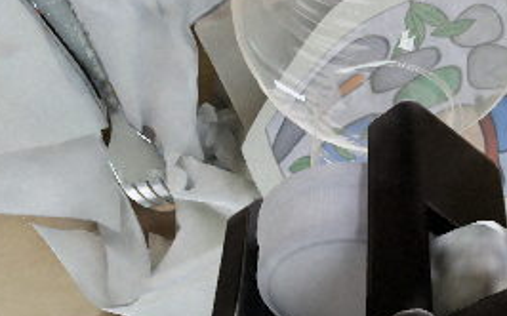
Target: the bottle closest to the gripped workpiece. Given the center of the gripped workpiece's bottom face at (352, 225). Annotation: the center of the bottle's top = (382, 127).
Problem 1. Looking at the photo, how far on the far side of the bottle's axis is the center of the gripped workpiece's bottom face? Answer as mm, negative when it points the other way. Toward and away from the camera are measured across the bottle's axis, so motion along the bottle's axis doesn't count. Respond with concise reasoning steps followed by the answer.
Leading end at (352, 225), bottle at (382, 127)
Gap along the axis ≈ 24.4 mm
Pushed straight on, it lands at (357, 115)
Its miss has a component of 11.9 px toward the camera
Scale that way ≈ 4.23 px/mm
Offset = 11.9 / 4.23 = 2.8 mm
So: -2.8

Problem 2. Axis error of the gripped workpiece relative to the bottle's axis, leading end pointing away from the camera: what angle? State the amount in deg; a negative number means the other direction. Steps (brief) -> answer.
Leading end at (352, 225)
10 mm back along its center line: (351, 280)
If it were straight, that would be at (350, 280)
The difference has a component of 0.5 px away from the camera
At about 4.31 px/mm, that's 0.5 / 4.31 = 0.1 mm
Its tail end leans asin(0.1 / 10) = 1° that way, so its leading end points toward the camera
So: -1

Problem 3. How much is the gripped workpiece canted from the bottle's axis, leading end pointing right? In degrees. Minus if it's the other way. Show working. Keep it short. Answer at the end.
Leading end at (352, 225)
10 mm back along its center line: (351, 280)
If it were straight, that would be at (350, 280)
The difference has a component of 1.2 px right
At about 7.09 px/mm, that's 1.2 / 7.09 = 0.2 mm
Its tail end leans asin(0.2 / 10) = 1° that way, so its leading end points left
So: -1

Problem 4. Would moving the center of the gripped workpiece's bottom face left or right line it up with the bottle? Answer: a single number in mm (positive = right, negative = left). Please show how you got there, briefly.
Leading end at (352, 225), bottle at (382, 127)
Gap along the axis ≈ 24.4 mm
Pushed straight on, it lands at (357, 115)
Its miss has a component of 26.0 px left
Scale that way ≈ 5.84 px/mm
Offset = 26.0 / 5.84 = 4.5 mm
So: +4.5
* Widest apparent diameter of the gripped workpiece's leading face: 190 px
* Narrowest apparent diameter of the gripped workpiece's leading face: 121 px
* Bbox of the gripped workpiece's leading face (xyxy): [258, 160, 448, 281]
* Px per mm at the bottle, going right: 5.8
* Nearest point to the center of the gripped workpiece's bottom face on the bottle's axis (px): (381, 238)
